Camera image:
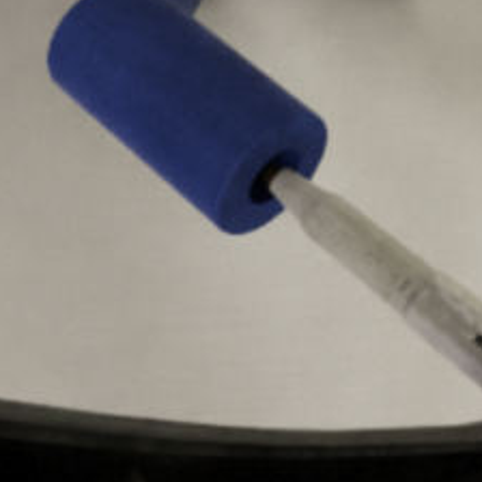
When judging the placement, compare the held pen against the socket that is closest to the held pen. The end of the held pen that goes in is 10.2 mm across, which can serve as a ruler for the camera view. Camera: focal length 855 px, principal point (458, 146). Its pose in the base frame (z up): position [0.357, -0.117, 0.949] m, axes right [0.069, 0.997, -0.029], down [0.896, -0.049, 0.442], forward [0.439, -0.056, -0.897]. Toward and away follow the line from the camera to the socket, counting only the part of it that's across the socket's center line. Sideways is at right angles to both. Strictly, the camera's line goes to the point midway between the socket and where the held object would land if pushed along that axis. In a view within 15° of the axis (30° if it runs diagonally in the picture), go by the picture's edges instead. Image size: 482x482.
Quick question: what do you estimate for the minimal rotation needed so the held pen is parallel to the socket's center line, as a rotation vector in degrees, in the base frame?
[3, -3, 2]

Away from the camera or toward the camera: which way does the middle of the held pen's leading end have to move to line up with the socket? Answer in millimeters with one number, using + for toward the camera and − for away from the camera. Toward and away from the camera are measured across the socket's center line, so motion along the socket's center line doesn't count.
-5.6

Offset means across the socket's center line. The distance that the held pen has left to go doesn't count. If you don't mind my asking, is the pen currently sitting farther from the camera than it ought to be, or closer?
closer

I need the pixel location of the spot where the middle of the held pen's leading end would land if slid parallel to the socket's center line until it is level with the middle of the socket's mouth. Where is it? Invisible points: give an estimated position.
(263, 166)

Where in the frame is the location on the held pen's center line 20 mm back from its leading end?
(364, 248)

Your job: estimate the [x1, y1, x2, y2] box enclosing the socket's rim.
[249, 148, 300, 204]

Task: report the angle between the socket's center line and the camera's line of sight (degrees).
64.0

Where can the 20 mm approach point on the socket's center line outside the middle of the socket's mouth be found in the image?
(365, 251)

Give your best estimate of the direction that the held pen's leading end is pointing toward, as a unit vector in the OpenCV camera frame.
[-0.78, -0.58, 0.22]

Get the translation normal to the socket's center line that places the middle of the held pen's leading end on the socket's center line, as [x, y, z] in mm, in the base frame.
[3.9, 0.4, -4.0]

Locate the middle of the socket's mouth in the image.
(275, 176)

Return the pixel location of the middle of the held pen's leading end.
(267, 170)

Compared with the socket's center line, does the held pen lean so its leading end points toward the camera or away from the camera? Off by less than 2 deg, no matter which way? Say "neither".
toward

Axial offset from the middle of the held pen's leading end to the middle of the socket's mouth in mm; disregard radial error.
1.0 mm

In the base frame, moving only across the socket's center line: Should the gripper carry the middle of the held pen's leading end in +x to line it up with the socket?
yes
